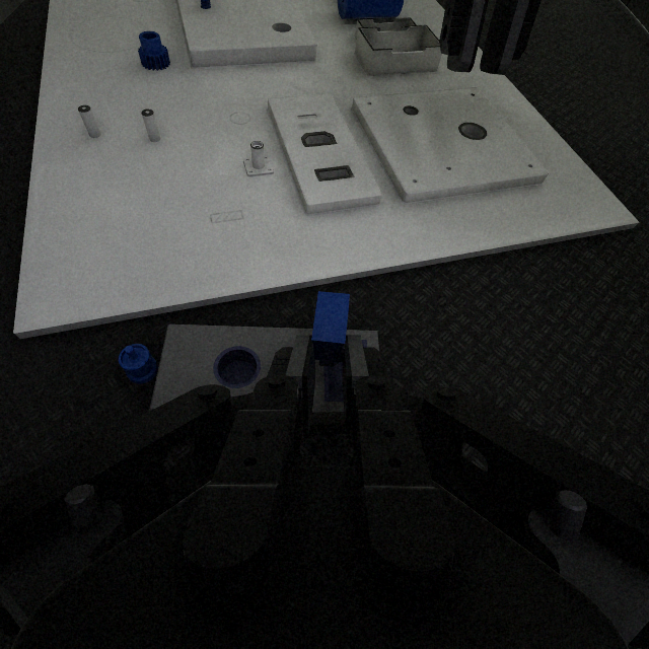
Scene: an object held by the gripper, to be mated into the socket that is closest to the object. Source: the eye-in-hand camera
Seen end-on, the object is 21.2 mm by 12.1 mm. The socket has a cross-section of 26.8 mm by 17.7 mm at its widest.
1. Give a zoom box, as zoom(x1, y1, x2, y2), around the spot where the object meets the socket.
zoom(250, 300, 370, 420)
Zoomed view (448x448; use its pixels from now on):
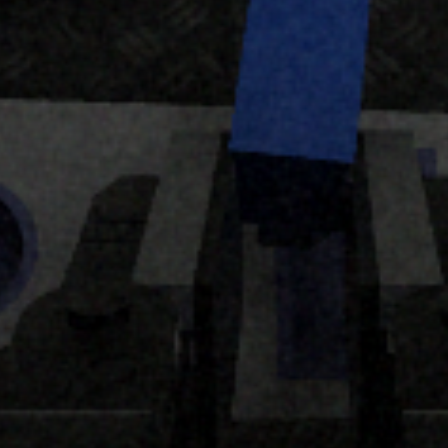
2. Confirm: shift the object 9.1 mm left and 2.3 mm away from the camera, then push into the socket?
Not yet. That move goes the wrong way. Tilt the object's top 4° right and 4° away from the camera, pivoting on its bottom. Turn it 7° counterclockwise, as seen from its top. Shift the object 9.1 mm right and 2.3 mm away from the camera. Then guide it straight in.
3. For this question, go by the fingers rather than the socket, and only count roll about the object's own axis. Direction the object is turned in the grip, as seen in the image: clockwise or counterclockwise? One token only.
clockwise
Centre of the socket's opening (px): (359, 258)
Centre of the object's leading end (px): (300, 180)
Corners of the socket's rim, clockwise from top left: (287, 162), (422, 166), (437, 360), (291, 358)
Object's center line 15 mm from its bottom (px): (301, 118)
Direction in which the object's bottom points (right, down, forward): [0.01, 0.48, 0.88]
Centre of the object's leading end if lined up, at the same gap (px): (382, 183)
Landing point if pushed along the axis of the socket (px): (285, 256)
